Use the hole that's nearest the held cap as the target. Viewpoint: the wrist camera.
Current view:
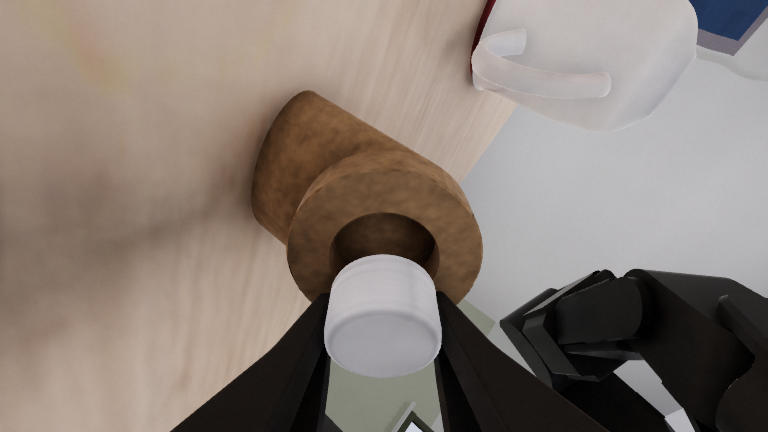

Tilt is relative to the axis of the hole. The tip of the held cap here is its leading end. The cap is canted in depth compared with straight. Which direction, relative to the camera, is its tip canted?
Toward the camera
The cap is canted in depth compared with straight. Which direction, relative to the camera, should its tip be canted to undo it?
Away from the camera
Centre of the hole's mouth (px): (384, 261)
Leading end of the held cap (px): (383, 288)
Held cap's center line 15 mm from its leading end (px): (383, 327)
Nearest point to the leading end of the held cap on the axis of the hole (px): (384, 265)
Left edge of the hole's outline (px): (328, 259)
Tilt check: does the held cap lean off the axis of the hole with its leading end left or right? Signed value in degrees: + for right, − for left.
-1
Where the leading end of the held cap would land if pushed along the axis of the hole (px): (383, 283)
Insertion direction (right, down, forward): [0.02, -0.48, 0.88]
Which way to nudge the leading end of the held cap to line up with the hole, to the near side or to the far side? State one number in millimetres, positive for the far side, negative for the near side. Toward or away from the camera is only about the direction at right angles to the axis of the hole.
-8.9
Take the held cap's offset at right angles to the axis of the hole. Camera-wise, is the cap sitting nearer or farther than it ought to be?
farther
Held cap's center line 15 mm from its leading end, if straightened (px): (382, 323)
